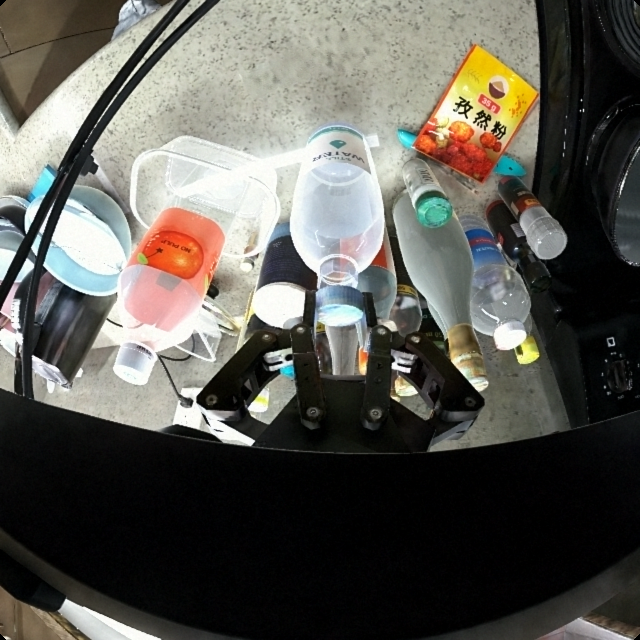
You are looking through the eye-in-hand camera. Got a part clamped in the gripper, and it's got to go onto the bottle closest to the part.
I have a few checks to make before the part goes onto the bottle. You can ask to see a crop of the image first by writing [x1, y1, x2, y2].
[290, 240, 390, 340]
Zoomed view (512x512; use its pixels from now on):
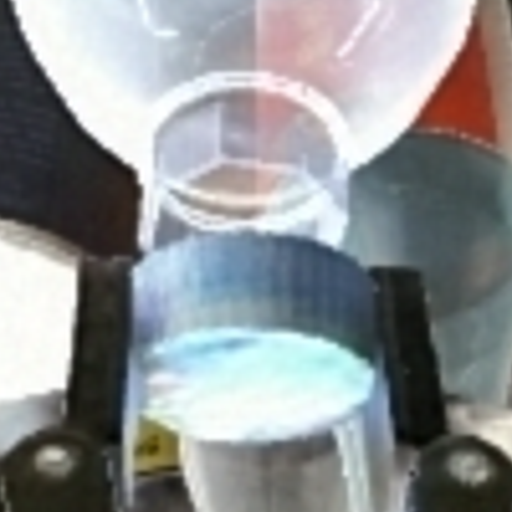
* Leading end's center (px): (250, 295)
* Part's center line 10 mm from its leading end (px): (250, 363)
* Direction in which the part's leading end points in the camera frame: [0.03, -0.90, 0.43]
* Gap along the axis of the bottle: 6.0 mm
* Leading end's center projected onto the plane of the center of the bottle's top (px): (250, 262)
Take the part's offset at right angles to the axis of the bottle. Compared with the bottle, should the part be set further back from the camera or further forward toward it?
Further forward
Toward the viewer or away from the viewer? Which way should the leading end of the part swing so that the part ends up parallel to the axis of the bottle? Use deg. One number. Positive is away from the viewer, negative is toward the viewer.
+12
